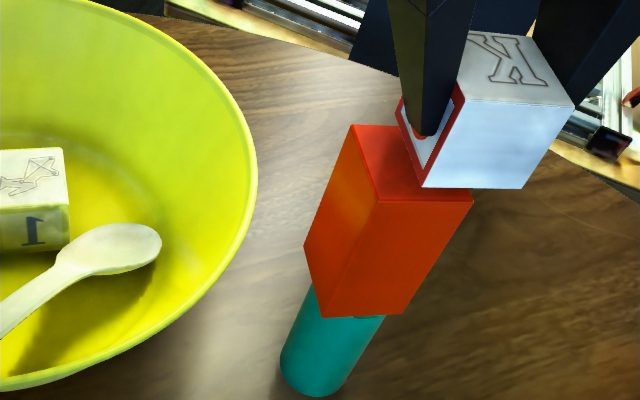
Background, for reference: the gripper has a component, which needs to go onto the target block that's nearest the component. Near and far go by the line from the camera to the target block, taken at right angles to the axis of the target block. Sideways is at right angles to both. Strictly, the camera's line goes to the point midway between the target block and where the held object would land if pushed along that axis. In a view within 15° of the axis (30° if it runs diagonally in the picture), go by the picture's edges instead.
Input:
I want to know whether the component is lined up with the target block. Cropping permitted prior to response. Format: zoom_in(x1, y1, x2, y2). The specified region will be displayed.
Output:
zoom_in(260, 0, 600, 340)
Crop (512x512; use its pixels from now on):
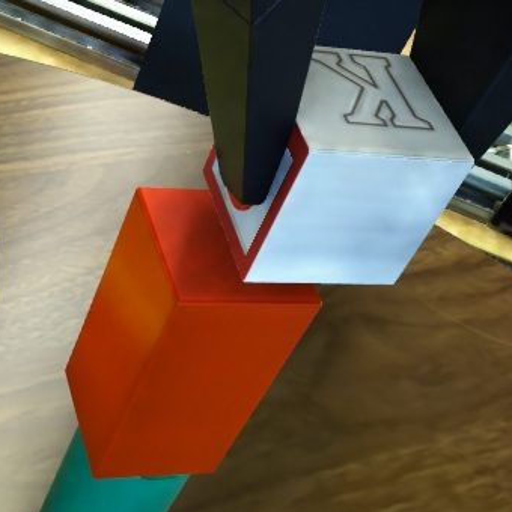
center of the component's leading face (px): (294, 227)
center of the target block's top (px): (229, 242)
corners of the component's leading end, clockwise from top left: (200, 170), (340, 178), (393, 286), (242, 284)
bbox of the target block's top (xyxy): [136, 183, 325, 304]
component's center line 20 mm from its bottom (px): (339, 145)
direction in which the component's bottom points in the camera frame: [-0.23, 0.65, 0.73]
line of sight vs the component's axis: 52°
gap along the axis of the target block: 5.3 mm
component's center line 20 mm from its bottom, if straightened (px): (341, 147)

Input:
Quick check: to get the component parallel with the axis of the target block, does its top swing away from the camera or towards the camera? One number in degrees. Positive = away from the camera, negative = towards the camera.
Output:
0

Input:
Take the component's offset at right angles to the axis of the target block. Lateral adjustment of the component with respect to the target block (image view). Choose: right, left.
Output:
Left

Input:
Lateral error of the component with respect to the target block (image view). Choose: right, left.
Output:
Right

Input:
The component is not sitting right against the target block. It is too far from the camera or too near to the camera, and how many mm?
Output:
Too far from the camera, by 6.2 mm.
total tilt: 1°
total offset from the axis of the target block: 11.1 mm
